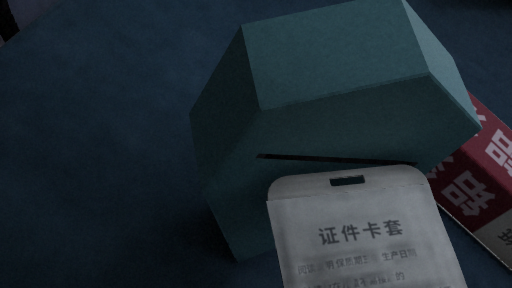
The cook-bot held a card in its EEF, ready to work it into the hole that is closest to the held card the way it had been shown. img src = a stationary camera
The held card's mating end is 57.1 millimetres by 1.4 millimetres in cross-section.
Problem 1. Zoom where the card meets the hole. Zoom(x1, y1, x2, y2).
zoom(190, 8, 470, 288)
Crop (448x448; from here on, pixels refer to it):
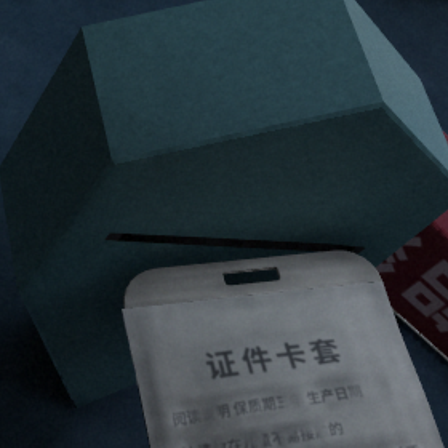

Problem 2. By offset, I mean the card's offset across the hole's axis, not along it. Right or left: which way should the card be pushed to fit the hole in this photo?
It should be pushed to the right.

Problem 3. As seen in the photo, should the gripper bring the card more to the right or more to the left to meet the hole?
It should bring it more to the right.

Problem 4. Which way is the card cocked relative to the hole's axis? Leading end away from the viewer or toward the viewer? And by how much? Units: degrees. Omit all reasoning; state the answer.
away, 1 deg

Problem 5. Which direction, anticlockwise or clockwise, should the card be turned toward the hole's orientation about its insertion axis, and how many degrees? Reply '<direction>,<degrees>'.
clockwise,18

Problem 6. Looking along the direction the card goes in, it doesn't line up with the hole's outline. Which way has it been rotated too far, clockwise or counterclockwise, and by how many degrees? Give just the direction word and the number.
counterclockwise 18

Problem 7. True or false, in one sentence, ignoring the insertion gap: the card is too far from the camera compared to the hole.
True, it is too far from the camera.

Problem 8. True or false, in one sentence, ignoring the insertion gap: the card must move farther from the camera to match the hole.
False, it must not move farther from the camera.

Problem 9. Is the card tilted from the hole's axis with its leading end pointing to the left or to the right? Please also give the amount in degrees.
0 deg
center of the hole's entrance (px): (243,243)
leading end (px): (245,259)
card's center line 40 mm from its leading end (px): (295,438)
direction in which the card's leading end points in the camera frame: [-0.18, -0.85, 0.50]
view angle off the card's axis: 64 deg
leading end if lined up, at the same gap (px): (247,255)
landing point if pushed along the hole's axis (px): (241,247)
